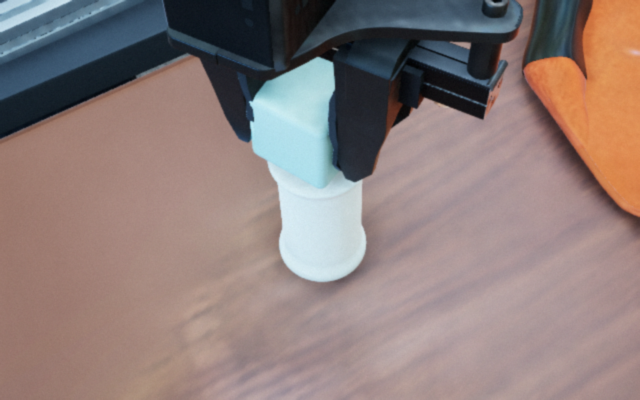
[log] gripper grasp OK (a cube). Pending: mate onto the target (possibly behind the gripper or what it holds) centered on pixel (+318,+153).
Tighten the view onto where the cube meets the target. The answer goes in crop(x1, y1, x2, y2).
crop(210, 30, 450, 270)
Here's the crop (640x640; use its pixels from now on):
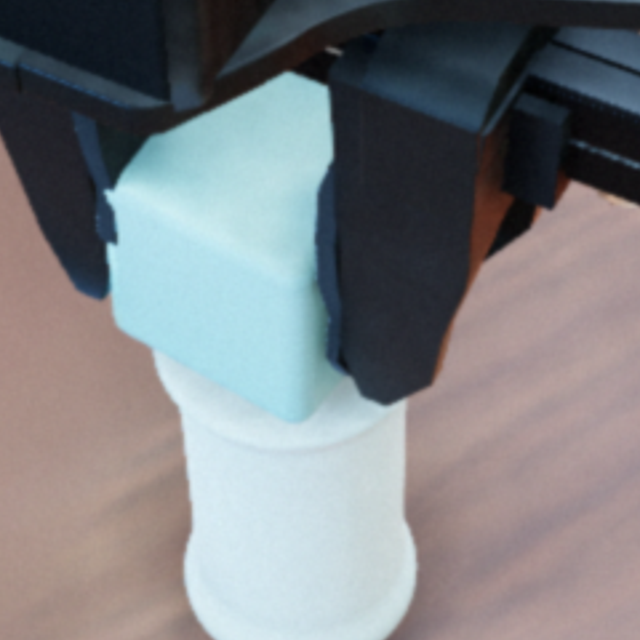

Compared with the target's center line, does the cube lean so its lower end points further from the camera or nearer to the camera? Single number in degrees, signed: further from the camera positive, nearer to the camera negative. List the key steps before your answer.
If it were straight, the cube would be seen about 39° from end-on
It's seen about 39° from end-on
Its back end leans 39 - 39 = 0°
Final answer: 0

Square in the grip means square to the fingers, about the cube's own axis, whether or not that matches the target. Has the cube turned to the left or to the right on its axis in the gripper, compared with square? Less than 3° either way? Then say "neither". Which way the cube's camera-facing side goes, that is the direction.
left

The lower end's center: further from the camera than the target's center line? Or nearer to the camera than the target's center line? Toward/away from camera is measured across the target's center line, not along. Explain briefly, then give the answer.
Lower end at [271, 307], target at [290, 329]
Gap along the axis ≈ 1.9 mm
Pushed straight on, it lands at [271, 318]
Its miss has a component of 11.7 px further from the camera
Scale that way ≈ 7.34 px/mm
Offset = 11.7 / 7.34 = 1.6 mm
Final answer: further
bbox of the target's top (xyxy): [151, 224, 428, 442]
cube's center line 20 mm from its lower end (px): [267, 180]
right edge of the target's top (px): [429, 322]
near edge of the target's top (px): [296, 443]
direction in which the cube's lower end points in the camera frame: [0.01, 0.58, 0.81]
